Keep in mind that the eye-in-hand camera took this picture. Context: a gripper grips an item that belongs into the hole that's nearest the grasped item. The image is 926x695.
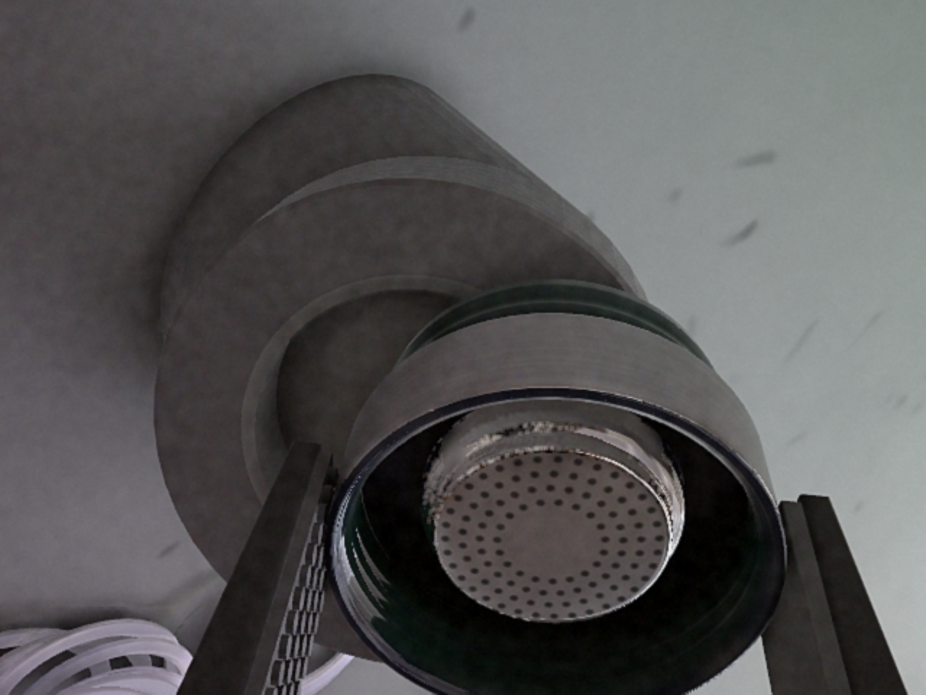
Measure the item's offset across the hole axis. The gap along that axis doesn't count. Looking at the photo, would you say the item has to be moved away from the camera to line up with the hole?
Yes
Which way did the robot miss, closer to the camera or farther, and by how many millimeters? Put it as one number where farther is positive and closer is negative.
-12.3 mm
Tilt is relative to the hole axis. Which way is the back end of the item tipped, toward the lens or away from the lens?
Away from the lens
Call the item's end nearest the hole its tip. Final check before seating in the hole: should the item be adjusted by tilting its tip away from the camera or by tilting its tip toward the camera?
It should be adjusted by tilting its tip 14° away from the camera.
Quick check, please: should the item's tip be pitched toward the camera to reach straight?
No
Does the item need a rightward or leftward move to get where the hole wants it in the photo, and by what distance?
Leftward, 24.8 mm
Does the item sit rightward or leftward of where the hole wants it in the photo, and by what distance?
Rightward, 24.8 mm
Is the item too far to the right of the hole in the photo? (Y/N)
Y
